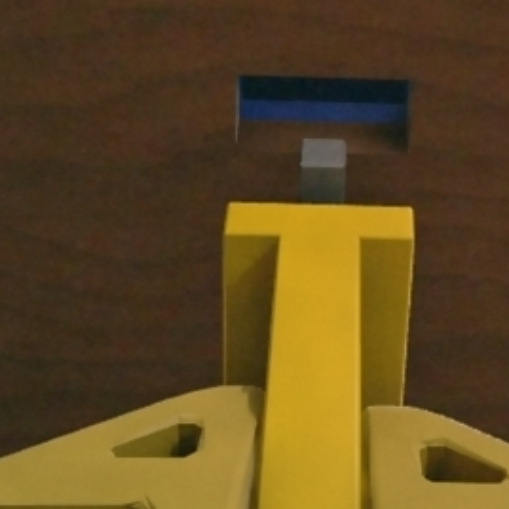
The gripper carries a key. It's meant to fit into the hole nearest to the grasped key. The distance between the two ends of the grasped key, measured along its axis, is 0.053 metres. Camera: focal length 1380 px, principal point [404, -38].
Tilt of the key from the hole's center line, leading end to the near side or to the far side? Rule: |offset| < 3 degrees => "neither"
neither
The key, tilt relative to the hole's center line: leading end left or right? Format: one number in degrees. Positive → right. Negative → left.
1
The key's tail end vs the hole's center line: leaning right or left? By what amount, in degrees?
1 degree left
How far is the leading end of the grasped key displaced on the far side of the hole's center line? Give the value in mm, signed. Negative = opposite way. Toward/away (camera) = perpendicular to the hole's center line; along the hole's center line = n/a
-2.4
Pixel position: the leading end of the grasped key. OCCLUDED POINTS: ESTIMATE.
[320, 212]
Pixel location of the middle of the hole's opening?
[323, 115]
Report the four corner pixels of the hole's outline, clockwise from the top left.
[236, 75], [413, 81], [408, 153], [236, 149]
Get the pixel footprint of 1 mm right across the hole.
9.8
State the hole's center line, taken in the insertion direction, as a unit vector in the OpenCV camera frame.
[-0.04, -0.45, 0.89]
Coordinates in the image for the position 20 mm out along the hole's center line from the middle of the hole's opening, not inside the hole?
[321, 237]
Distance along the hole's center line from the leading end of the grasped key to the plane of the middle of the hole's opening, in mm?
19.5 mm
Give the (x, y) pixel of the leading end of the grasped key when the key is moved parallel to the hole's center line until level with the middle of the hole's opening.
[323, 95]
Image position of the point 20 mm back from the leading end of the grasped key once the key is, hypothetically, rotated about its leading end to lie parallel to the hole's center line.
[317, 372]
